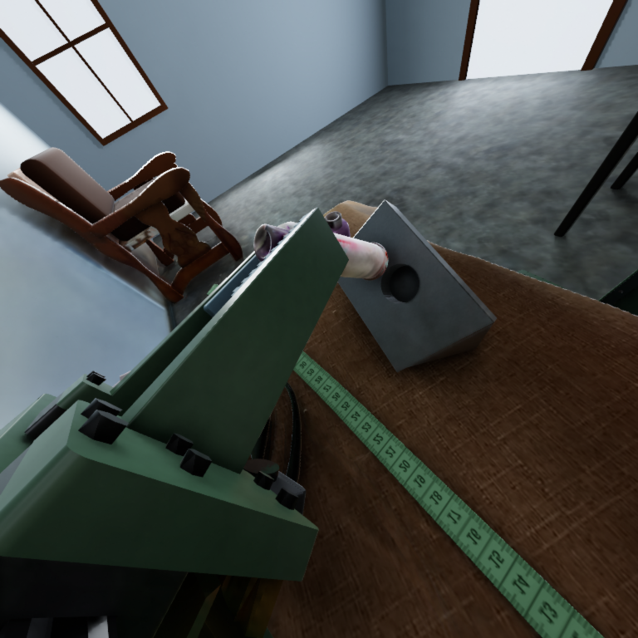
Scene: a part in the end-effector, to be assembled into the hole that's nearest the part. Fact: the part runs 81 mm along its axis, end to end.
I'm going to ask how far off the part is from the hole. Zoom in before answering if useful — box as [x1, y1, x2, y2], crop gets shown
[340, 210, 470, 340]
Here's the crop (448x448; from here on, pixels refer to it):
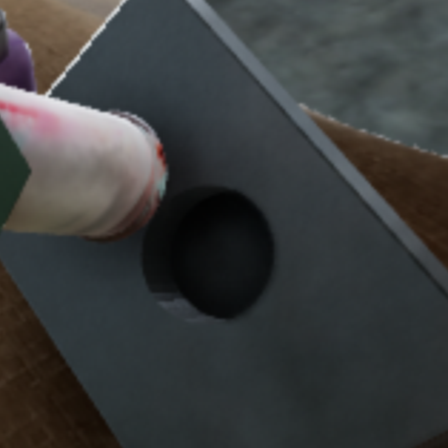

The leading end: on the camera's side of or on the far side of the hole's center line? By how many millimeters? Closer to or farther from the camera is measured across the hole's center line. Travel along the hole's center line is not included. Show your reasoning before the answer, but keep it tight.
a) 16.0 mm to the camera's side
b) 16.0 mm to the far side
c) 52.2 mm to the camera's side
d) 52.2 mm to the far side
Leading end at (109, 178), hole at (203, 255)
Gap along the axis ≈ 11.0 mm
Pushed straight in, it lands at (137, 183)
Its miss has a component of 78.1 px away from the camera
Scale that way ≈ 4.87 px/mm
Offset = 78.1 / 4.87 = 16.0 mm
Final answer: b

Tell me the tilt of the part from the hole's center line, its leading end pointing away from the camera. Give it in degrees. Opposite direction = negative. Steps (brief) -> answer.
If it were straight, the part would be seen about 30° from end-on
It's seen about 30° from end-on
Its rear end leans 30 - 30 = 0°
Final answer: 0
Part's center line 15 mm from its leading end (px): (66, 169)
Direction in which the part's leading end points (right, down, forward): [0.68, -0.09, 0.73]
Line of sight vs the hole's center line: 23°
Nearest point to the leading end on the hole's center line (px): (178, 254)
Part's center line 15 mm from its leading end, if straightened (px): (65, 171)
